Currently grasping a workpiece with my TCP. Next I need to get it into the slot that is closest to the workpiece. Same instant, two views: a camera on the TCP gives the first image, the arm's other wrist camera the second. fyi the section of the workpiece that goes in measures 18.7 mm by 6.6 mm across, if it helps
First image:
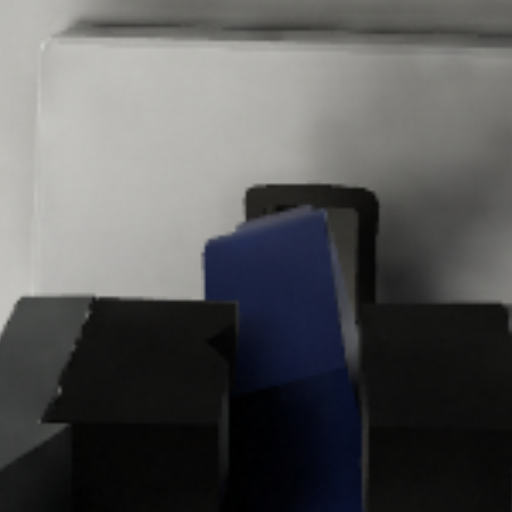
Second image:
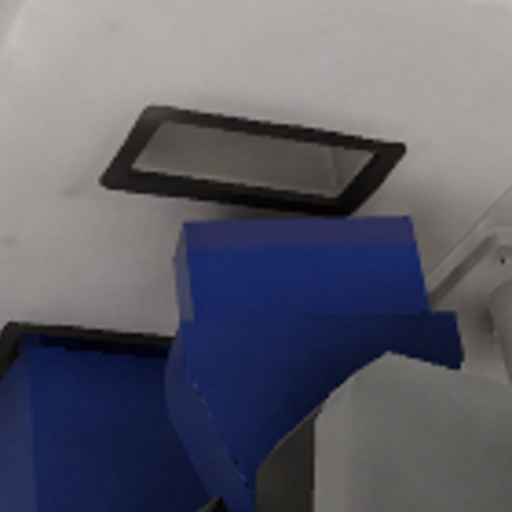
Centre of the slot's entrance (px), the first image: [308, 322]
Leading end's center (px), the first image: [302, 323]
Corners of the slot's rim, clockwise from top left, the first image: [263, 204], [358, 207], [353, 441], [257, 437]
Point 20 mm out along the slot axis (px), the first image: [289, 412]
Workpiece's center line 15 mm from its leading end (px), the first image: [299, 390]
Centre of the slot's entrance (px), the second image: [255, 165]
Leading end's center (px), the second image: [291, 238]
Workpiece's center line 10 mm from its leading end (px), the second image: [309, 355]
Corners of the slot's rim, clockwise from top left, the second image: [163, 120], [385, 153], [339, 207], [123, 177]
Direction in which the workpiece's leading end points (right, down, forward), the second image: [-0.09, -0.76, 0.64]
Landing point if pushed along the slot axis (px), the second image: [278, 168]
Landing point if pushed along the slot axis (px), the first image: [307, 298]

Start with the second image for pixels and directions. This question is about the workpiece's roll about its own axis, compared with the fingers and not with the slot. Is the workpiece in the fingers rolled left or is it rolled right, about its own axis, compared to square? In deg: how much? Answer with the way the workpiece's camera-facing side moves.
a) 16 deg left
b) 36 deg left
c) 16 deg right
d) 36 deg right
a

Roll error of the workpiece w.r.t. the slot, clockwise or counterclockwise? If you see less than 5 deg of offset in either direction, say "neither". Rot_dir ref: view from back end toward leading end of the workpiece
Counterclockwise

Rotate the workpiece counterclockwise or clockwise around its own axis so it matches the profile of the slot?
Clockwise

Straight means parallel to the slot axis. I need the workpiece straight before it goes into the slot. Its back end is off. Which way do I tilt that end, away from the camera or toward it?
Toward the camera.

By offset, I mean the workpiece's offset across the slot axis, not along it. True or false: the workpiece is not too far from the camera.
False

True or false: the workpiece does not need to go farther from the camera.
True

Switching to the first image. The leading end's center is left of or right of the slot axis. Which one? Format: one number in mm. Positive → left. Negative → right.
1
